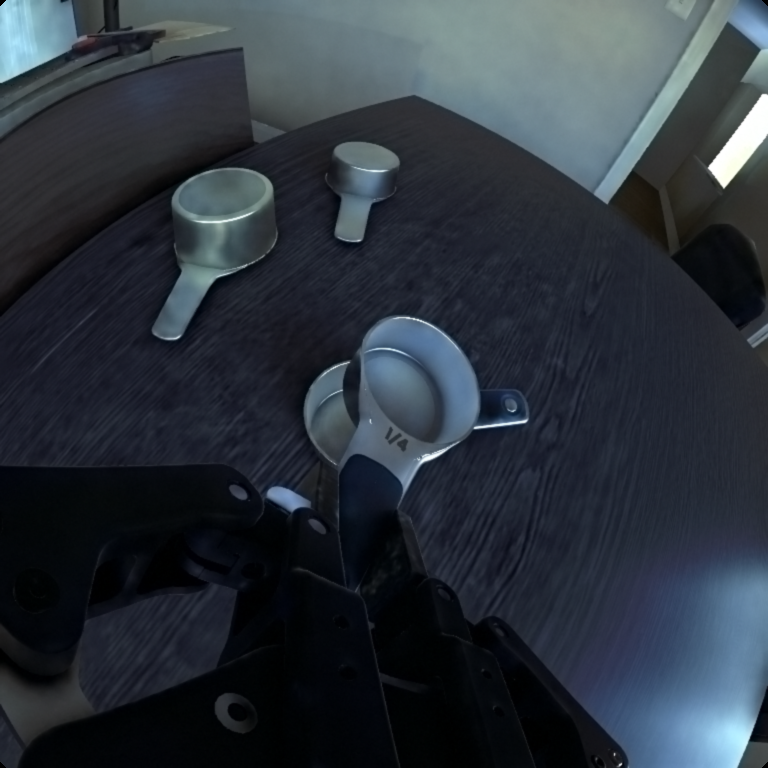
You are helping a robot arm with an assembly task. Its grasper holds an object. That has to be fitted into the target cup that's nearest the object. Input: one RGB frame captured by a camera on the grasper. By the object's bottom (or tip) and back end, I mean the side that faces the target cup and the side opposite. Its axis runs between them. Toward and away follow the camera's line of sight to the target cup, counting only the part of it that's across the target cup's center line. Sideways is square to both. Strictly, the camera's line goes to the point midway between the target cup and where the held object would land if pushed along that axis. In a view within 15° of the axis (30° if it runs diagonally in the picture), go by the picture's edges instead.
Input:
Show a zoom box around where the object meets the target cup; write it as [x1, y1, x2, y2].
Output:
[210, 290, 490, 570]
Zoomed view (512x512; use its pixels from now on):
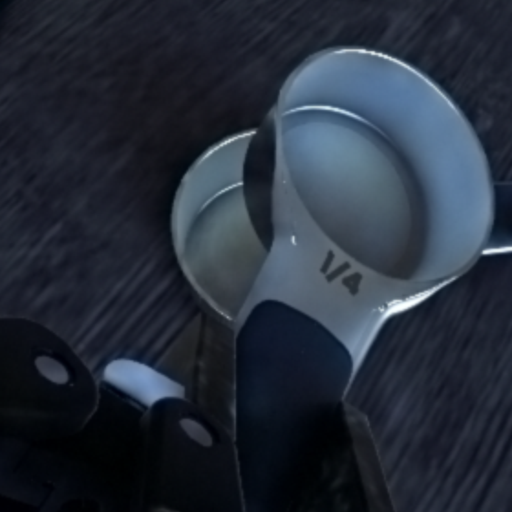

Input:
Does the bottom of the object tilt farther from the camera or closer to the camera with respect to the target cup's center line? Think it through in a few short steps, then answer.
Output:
Bottom at [339, 200]
20 mm back along its center line: [383, 167]
If it were straight, that would be at [361, 163]
The difference has a component of 8.9 px farther from the camera
At about 3.66 px/mm, that's 8.9 / 3.66 = 2.4 mm
Its back end leans asin(2.4 / 20) = 7° that way, so its bottom points closer to the camera
Answer: closer

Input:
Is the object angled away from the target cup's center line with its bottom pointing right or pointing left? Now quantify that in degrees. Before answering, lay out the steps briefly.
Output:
Bottom at [339, 200]
20 mm back along its center line: [383, 167]
If it were straight, that would be at [361, 163]
The difference has a component of 22.3 px right
At about 4.36 px/mm, that's 22.3 / 4.36 = 5.1 mm
Its back end leans asin(5.1 / 20) = 15° that way, so its bottom points left
Answer: left, 15°
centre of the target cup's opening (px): [285, 224]
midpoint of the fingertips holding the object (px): [254, 403]
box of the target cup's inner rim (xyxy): [177, 131, 389, 328]
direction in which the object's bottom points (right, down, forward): [-0.49, 0.41, 0.77]
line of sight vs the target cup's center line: 25°
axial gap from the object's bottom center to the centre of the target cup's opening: 27.7 mm
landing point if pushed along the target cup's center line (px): [315, 240]
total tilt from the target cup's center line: 17°
